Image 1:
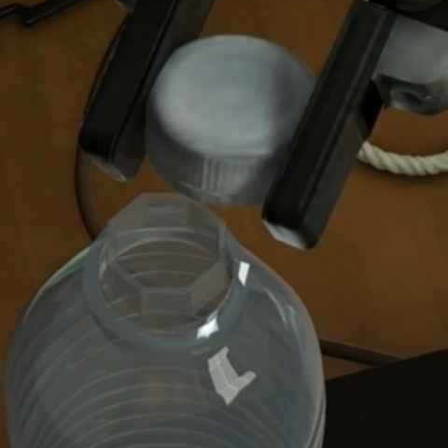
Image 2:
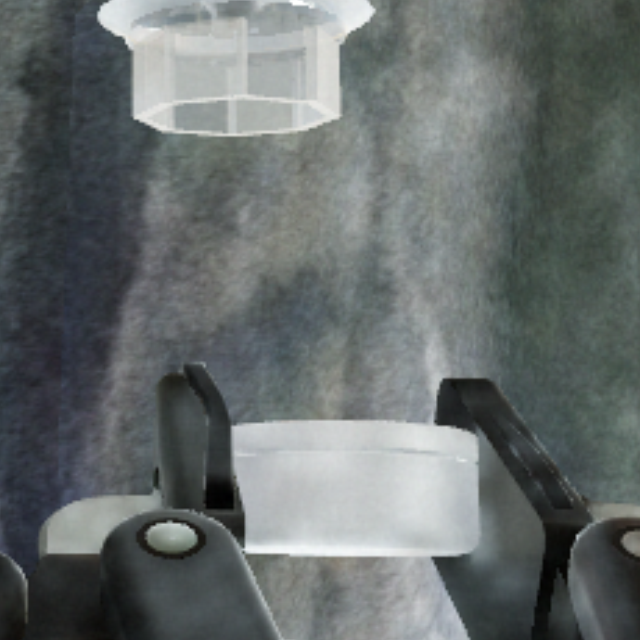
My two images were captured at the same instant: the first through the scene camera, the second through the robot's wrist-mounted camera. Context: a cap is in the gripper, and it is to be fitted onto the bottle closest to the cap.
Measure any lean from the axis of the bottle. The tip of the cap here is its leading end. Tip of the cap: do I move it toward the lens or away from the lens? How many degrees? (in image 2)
Toward the lens, 7°
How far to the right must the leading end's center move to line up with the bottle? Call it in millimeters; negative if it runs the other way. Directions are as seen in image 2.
-10.7
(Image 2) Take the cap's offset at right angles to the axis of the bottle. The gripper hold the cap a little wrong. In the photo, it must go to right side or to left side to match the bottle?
Left side
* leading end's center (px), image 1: [230, 142]
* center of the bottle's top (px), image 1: [167, 242]
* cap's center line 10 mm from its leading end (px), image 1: [234, 100]
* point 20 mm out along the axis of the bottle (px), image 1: [167, 180]
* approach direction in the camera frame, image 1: [-0.01, 0.54, 0.84]
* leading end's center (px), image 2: [341, 435]
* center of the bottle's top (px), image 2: [237, 117]
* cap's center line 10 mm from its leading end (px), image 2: [342, 530]
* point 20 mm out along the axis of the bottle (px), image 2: [240, 294]
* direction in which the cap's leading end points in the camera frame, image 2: [0.02, -0.96, 0.28]
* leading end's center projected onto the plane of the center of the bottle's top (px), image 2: [333, 114]
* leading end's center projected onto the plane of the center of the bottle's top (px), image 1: [224, 256]
